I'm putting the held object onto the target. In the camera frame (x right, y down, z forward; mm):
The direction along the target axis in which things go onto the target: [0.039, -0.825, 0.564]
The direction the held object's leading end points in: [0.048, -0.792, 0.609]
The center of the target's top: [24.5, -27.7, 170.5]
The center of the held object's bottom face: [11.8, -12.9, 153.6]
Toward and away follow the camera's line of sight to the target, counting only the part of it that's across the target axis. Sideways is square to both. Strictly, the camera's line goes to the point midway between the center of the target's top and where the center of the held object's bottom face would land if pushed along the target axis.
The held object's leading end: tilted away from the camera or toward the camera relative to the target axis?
away

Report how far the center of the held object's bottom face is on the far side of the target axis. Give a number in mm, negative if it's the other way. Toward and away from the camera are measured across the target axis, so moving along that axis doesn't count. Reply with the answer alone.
-6.9

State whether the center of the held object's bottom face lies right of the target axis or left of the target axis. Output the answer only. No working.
left
